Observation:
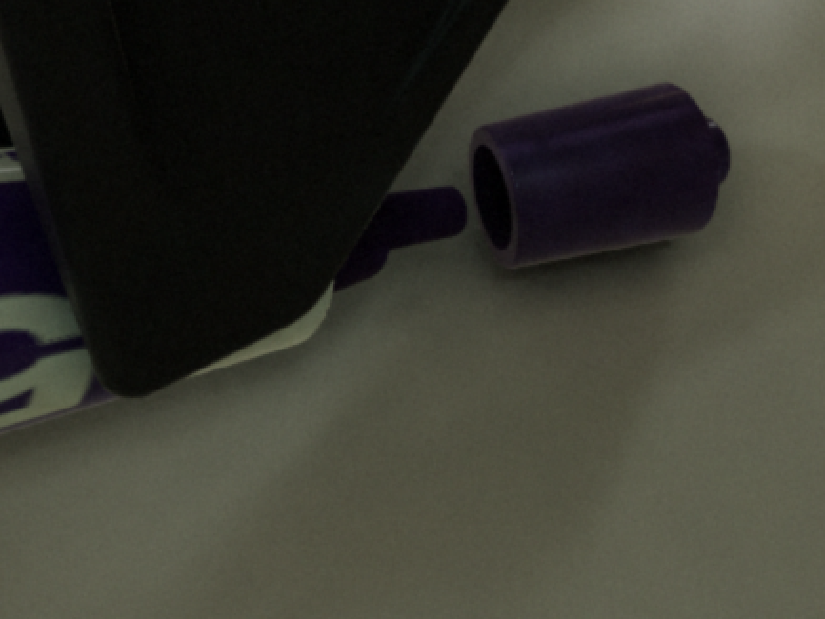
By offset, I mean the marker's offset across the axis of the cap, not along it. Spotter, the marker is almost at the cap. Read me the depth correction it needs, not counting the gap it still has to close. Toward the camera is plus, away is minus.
-2.5 mm

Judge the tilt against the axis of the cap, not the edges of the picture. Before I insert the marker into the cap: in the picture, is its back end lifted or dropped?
Lifted

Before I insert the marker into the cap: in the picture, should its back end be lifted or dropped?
Dropped

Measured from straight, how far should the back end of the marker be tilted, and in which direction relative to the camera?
26°, away from the camera

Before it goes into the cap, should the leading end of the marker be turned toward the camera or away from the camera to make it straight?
toward
